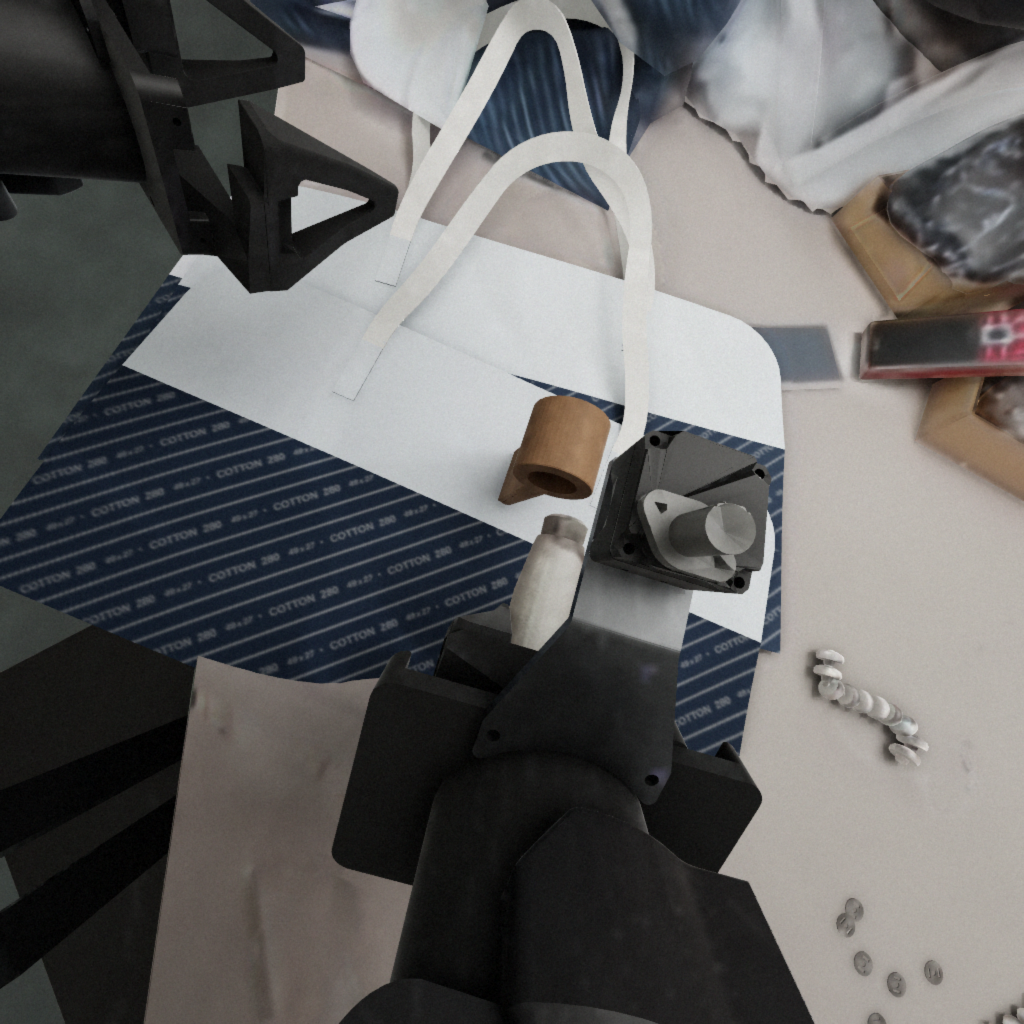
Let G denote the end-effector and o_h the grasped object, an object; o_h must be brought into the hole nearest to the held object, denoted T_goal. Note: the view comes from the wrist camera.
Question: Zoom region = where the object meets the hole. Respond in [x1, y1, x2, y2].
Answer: [430, 440, 720, 730]
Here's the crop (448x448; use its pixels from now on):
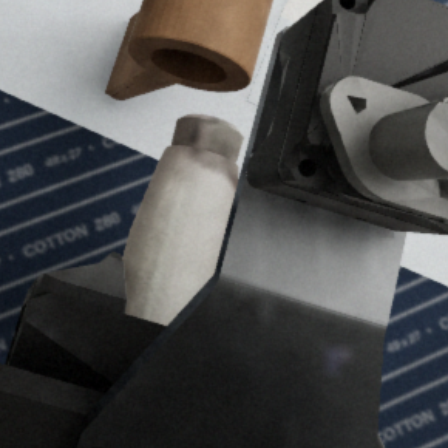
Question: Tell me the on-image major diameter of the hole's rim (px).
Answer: 80
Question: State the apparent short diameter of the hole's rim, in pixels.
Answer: 27
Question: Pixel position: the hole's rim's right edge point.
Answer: [226, 77]
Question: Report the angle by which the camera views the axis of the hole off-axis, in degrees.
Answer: 70
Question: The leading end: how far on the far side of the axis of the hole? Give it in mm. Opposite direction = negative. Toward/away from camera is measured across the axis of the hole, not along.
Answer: -6.5
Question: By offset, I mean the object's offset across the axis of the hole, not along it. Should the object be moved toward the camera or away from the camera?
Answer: away from the camera
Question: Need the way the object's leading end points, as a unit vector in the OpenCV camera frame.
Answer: [0.29, -0.92, 0.27]
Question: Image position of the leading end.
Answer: [211, 124]
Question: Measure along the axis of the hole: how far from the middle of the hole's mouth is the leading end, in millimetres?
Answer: 19.3 mm
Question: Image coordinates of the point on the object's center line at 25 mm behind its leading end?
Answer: [191, 197]
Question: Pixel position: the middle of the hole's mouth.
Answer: [187, 66]
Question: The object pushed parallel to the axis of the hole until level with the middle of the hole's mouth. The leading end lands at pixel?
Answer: [226, 71]
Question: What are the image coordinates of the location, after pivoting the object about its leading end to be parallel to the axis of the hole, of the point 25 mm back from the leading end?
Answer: [190, 197]
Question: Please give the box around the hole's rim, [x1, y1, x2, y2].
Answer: [149, 48, 226, 83]
